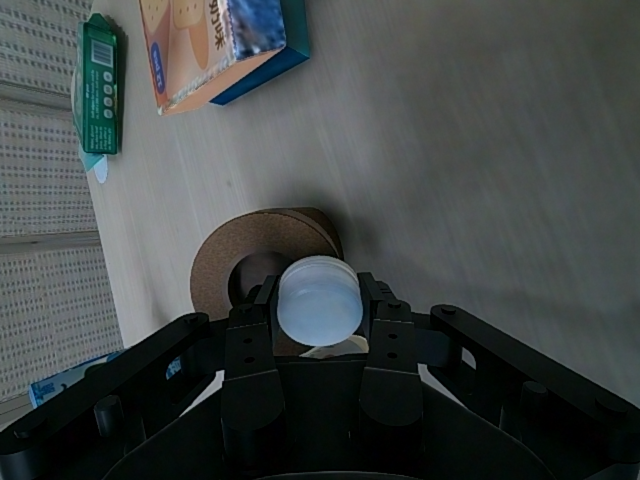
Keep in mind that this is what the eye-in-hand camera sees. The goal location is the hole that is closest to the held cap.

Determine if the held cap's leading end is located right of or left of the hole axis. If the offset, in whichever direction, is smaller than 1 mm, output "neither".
Right

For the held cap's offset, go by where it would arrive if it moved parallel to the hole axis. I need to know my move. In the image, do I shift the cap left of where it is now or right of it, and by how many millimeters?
Left of it, 26.2 mm

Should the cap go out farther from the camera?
Yes

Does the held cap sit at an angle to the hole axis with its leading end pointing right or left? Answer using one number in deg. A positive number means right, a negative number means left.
-6

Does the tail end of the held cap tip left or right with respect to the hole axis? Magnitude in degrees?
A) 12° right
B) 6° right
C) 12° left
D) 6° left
B

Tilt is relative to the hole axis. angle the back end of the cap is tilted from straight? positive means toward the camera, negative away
-19°

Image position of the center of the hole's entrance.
(267, 289)

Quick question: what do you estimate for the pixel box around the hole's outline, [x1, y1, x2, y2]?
[227, 250, 307, 327]

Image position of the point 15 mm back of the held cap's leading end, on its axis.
(319, 309)

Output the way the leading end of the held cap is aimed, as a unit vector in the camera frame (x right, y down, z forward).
[-0.03, -0.48, 0.88]

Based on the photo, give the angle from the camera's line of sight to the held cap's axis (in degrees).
38

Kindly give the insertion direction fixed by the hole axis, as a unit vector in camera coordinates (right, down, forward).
[-0.01, -0.16, 0.99]

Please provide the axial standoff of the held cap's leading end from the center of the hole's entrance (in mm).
8.4

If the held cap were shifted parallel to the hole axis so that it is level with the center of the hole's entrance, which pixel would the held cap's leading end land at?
(319, 284)

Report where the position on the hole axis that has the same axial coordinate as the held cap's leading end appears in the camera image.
(265, 295)

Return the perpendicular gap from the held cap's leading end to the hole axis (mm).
28.1
